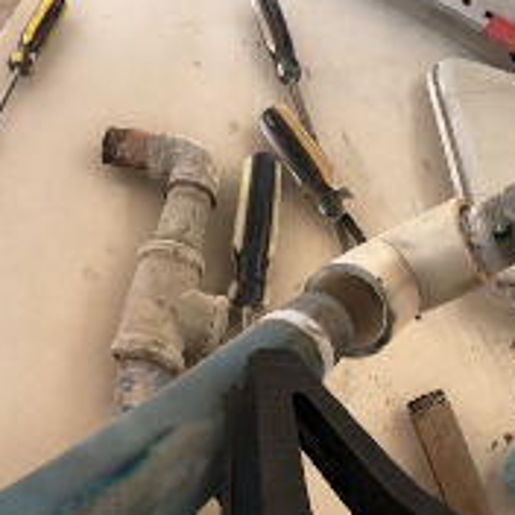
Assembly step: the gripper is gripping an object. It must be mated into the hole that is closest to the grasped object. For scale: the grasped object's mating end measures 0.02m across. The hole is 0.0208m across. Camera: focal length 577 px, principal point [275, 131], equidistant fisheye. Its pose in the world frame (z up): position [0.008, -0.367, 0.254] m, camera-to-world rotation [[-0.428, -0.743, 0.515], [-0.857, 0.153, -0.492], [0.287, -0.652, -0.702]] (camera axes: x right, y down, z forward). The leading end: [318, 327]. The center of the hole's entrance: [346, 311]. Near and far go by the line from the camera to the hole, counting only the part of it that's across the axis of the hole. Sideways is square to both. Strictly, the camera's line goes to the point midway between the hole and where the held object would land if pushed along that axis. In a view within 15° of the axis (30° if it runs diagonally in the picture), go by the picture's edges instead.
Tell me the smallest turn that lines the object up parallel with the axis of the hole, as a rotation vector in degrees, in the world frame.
[-1, 2, -4]

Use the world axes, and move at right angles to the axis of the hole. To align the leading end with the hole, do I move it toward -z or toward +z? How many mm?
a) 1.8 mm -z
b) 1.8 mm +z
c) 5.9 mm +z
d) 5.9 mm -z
c

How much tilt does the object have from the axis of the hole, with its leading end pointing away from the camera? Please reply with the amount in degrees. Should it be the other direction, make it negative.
1

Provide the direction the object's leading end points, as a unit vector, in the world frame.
[0.32, -0.85, -0.42]

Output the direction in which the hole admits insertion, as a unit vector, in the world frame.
[0.24, -0.88, -0.41]

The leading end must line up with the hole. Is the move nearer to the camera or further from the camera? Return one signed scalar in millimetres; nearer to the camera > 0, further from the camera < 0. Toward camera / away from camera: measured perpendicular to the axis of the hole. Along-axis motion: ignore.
6.6

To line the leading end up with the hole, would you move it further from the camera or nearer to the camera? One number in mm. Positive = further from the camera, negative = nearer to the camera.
-6.6

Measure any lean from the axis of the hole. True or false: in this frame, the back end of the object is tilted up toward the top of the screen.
False
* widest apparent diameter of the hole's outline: 80 px
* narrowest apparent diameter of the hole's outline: 68 px
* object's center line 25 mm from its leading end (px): [271, 369]
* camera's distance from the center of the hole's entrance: 15.2 cm
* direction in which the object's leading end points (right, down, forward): [0.47, -0.09, 0.88]
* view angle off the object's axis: 34°
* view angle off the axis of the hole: 32°
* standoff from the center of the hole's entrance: 5.1 mm
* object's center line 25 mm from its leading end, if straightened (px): [265, 363]
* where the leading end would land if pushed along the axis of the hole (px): [327, 321]
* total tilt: 4°
